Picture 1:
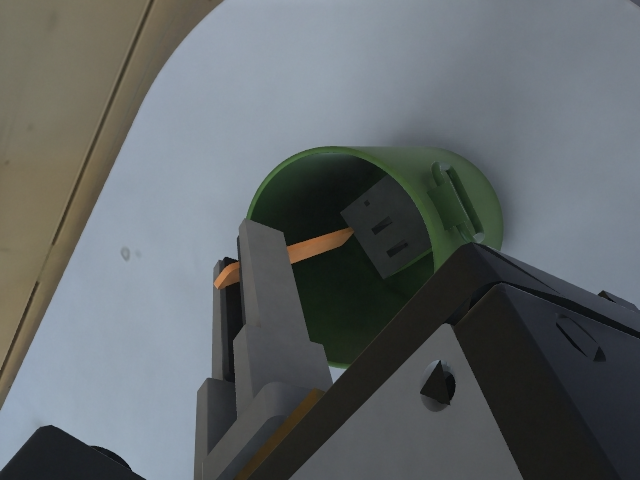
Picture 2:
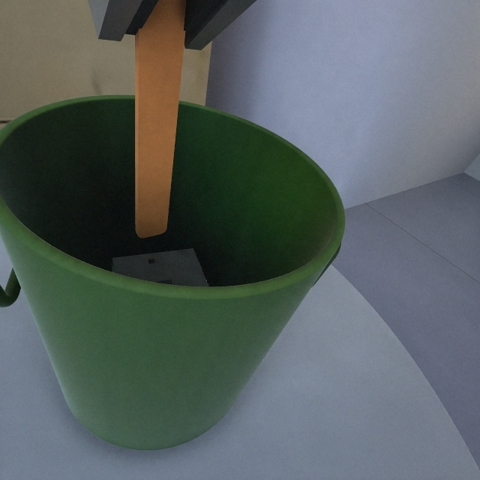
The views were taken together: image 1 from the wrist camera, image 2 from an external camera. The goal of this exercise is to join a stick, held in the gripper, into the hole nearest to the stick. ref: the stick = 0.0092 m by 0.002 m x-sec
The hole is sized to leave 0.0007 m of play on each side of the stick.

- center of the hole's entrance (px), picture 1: [381, 225]
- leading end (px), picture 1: [347, 235]
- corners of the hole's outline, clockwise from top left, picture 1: [371, 229], [388, 215], [392, 222], [375, 235]
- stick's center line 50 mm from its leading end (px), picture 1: [272, 261]
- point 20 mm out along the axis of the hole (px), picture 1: [361, 232]
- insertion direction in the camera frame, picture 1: [0.52, -0.15, 0.84]
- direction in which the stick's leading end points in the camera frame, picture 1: [0.53, -0.17, 0.83]
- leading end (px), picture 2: [151, 233]
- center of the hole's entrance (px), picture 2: [158, 285]
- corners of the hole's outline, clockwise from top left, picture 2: [142, 283], [171, 279], [173, 286], [144, 291]
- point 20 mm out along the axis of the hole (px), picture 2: [162, 247]
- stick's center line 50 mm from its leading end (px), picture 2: [159, 52]
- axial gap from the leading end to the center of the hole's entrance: 25 mm
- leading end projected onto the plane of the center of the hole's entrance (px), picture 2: [147, 283]
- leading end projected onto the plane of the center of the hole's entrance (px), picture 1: [374, 227]
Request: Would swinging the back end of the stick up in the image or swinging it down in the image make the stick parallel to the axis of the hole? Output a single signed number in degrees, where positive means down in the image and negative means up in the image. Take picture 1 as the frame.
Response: -1
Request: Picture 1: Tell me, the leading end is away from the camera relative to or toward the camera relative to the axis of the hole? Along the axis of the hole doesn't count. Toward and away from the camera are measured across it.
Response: away
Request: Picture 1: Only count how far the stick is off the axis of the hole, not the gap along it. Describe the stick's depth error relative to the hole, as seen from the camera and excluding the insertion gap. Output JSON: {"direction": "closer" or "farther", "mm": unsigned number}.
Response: {"direction": "farther", "mm": 4}
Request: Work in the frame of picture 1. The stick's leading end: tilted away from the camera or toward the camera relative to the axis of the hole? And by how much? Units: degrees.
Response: toward, 1°
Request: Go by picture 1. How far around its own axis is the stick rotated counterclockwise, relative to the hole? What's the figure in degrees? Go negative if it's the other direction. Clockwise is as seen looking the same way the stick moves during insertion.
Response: 10
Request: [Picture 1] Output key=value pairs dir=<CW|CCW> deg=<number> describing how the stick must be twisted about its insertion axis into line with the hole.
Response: dir=CW deg=10
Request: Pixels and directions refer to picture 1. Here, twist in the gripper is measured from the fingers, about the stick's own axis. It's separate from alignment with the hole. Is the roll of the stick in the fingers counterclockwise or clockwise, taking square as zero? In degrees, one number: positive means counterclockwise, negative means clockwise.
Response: -4
